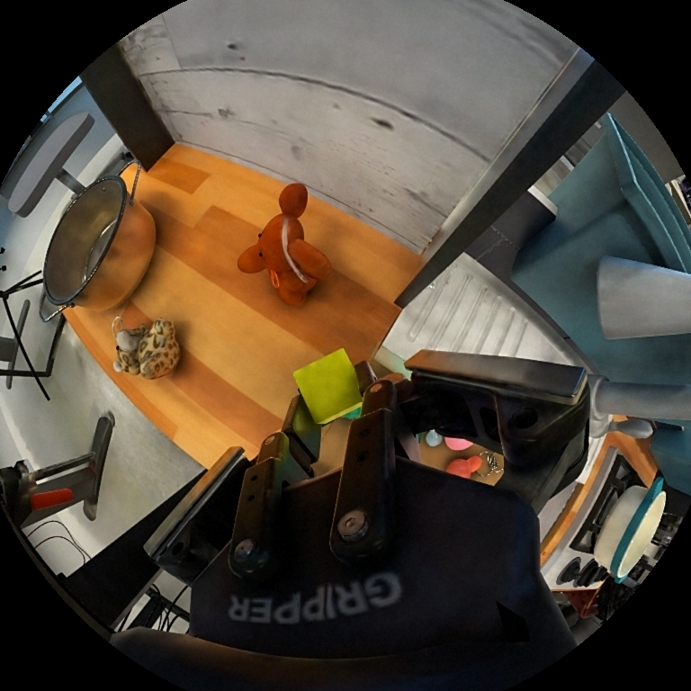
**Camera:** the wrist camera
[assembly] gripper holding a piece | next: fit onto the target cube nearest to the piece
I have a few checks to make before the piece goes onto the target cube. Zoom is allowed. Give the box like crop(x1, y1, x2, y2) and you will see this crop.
crop(250, 280, 400, 430)
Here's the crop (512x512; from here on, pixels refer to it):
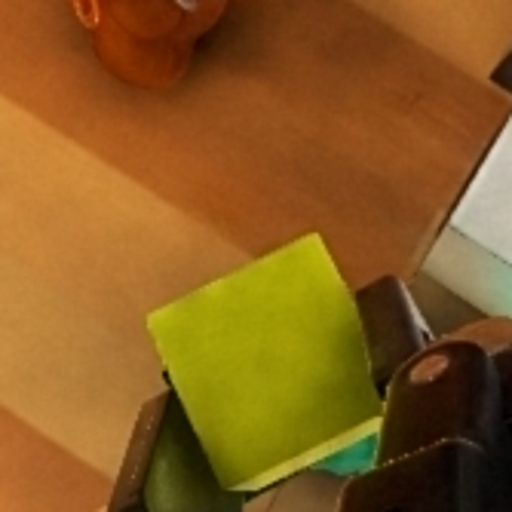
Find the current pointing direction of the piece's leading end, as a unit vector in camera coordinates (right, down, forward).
[0.08, 0.29, 0.95]
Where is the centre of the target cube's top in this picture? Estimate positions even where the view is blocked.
[267, 402]
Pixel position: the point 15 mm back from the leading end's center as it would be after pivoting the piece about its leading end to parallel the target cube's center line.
[294, 390]
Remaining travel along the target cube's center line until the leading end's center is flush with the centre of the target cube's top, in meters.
Hard to tell when looking along the axis: probably 0.0000 to 0.0170 m. A side view would settle it.
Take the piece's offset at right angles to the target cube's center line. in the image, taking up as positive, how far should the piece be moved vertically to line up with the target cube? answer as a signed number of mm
-4.2 mm
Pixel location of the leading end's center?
[292, 383]
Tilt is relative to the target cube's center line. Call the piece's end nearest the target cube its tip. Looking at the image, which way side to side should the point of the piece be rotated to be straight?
Left
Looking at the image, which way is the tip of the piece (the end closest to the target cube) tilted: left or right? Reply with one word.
right
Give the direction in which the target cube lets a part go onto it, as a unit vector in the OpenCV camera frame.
[-0.05, 0.09, 0.99]
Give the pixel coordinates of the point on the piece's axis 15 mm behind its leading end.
[282, 372]
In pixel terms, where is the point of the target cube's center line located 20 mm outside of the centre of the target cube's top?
[265, 415]
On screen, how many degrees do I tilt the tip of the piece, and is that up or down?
11.6°, up
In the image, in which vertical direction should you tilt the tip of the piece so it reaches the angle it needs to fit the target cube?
Up
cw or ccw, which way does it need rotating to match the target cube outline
ccw
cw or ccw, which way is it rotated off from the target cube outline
cw
